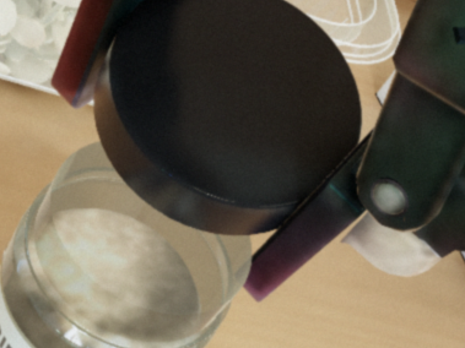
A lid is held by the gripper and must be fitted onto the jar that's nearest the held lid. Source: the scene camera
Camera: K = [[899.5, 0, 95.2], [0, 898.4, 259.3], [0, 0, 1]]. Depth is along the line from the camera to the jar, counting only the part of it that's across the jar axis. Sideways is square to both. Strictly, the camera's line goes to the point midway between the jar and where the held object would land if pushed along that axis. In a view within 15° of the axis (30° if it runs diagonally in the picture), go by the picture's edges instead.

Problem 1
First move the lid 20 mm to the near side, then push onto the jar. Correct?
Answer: Not yet. Tilt the lid's rear end 15° to the far side, pivoting on its bottom. Then make that move, and push it straight on.

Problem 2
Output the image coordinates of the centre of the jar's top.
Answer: (154, 221)

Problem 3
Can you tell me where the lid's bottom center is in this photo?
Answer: (216, 120)

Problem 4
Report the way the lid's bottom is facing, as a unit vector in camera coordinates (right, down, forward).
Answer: [-0.23, 0.38, 0.90]

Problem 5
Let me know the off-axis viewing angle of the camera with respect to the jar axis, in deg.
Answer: 45°

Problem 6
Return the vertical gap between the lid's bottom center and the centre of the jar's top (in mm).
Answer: 9 mm

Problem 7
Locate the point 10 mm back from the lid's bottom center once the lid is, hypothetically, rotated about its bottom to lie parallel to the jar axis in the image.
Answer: (243, 78)

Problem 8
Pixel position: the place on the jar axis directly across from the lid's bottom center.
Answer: (176, 187)

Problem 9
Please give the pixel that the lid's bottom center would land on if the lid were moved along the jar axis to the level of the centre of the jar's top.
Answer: (194, 154)
